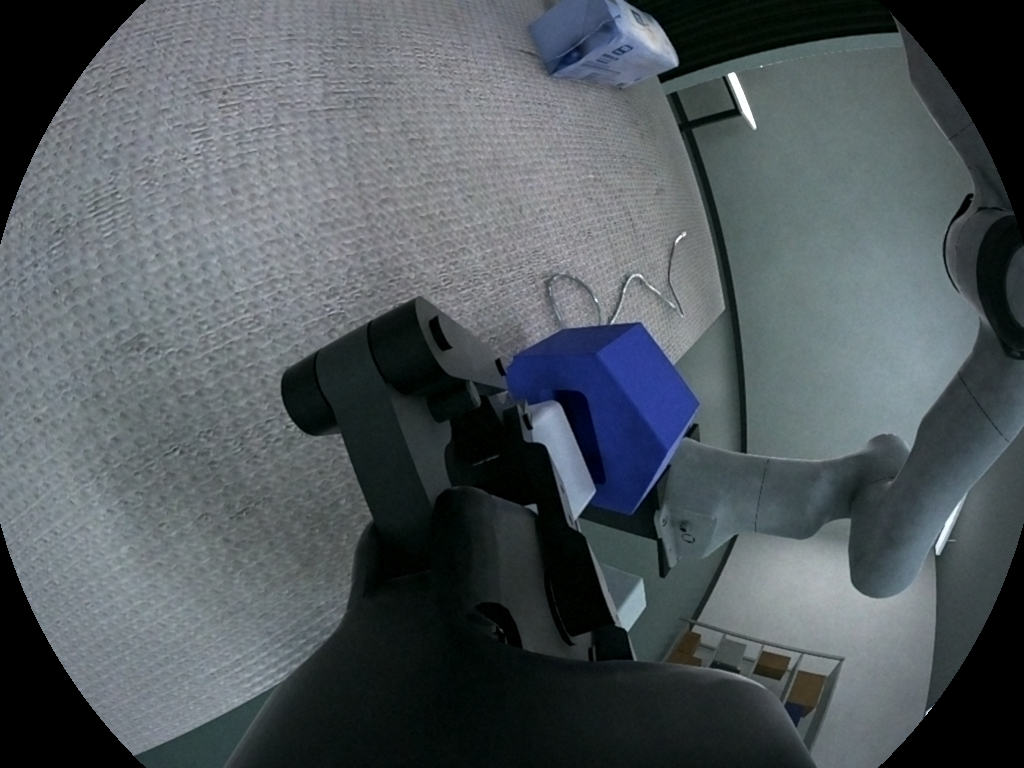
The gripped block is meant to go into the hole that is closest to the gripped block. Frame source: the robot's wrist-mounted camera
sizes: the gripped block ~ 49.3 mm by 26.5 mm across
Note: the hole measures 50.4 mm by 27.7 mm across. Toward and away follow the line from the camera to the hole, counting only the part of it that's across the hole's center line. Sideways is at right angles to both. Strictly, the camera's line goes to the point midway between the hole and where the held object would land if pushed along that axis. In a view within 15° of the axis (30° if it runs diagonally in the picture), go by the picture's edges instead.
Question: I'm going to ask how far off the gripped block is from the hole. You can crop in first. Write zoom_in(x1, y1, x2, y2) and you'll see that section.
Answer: zoom_in(480, 350, 650, 520)
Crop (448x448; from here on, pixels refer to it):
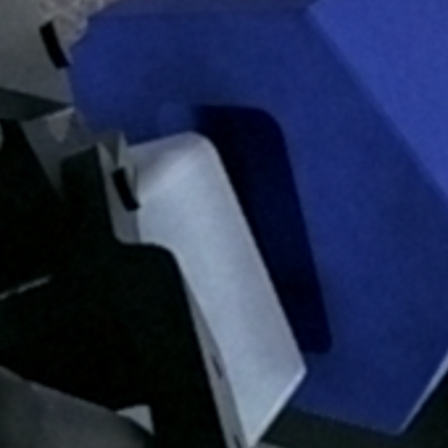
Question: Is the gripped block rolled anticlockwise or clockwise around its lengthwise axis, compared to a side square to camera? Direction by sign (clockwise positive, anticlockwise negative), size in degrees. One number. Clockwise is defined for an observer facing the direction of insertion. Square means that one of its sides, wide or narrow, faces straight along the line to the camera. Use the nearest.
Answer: 29
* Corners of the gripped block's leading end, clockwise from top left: (86,158), (206,127), (312,384), (191,390)
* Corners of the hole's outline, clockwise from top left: (151,102), (276,108), (336,358), (220,331)
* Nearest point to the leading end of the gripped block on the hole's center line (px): (207,267)
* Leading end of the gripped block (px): (199,271)
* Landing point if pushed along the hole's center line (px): (237,237)
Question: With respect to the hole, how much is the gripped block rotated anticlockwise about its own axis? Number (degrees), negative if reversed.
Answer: 11
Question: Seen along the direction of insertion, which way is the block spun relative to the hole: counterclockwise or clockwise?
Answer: It's spun counterclockwise.
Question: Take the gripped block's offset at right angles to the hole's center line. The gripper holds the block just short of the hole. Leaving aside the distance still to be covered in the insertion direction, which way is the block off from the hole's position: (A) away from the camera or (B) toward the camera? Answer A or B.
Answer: A
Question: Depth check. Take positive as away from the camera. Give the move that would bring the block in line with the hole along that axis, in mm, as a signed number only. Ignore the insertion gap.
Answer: -2.6
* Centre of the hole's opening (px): (246,232)
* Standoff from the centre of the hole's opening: 11.4 mm
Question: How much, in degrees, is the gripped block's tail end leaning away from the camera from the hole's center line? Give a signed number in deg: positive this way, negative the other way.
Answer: -10
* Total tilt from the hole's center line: 11°
